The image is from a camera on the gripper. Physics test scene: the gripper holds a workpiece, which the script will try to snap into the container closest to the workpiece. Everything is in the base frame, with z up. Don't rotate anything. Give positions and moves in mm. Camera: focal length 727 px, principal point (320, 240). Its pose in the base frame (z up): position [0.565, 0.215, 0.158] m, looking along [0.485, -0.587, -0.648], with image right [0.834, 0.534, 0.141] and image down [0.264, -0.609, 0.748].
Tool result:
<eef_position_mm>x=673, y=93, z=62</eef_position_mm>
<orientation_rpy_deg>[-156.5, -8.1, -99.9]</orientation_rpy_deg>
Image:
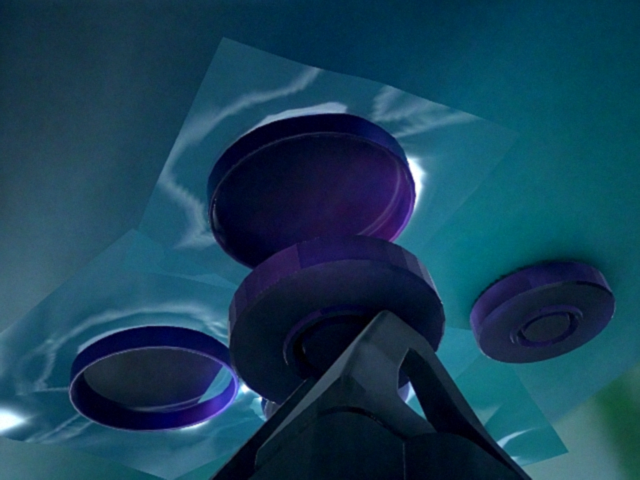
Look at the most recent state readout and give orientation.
[-156.5, -8.1, -99.9]
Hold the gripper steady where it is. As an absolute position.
x=673, y=93, z=62
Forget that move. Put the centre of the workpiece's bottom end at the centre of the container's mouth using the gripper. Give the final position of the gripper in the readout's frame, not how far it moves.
x=673, y=93, z=26
